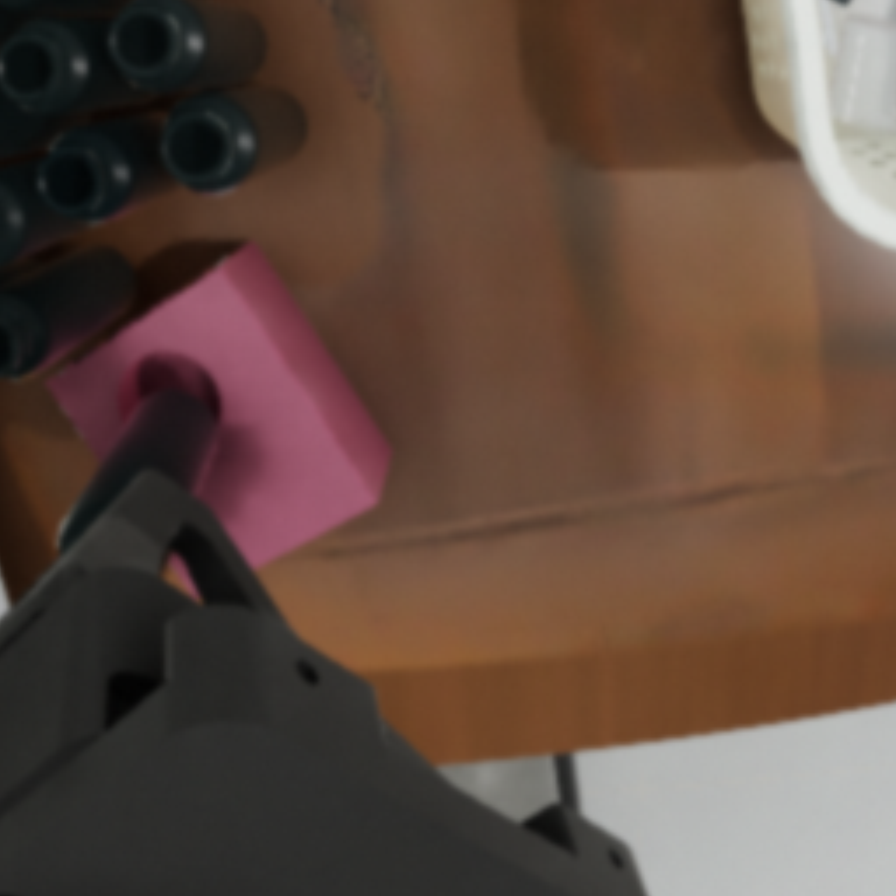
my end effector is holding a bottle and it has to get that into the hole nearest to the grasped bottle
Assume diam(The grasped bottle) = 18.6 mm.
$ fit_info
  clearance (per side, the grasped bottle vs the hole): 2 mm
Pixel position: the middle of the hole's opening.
[168, 403]
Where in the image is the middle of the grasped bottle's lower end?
[174, 430]
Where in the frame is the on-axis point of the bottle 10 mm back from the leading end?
[164, 449]
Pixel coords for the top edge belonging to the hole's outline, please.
[169, 351]
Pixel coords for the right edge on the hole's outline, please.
[221, 409]
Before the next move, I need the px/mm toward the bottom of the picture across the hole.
4.5
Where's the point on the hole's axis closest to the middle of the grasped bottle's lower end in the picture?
[161, 411]
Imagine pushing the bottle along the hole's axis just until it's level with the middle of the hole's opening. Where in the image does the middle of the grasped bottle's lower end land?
[181, 422]
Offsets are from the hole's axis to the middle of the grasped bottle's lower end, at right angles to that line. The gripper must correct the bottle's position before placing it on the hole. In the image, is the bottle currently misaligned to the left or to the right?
To the right
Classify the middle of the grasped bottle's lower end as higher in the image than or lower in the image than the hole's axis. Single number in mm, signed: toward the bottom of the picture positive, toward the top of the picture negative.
4
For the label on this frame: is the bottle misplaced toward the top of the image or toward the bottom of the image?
Bottom
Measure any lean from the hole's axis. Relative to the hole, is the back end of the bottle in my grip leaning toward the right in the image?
Yes
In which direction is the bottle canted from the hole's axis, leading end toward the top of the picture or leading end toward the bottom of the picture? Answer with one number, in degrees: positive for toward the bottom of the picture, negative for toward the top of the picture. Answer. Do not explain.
-3
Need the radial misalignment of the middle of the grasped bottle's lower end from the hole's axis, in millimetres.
5
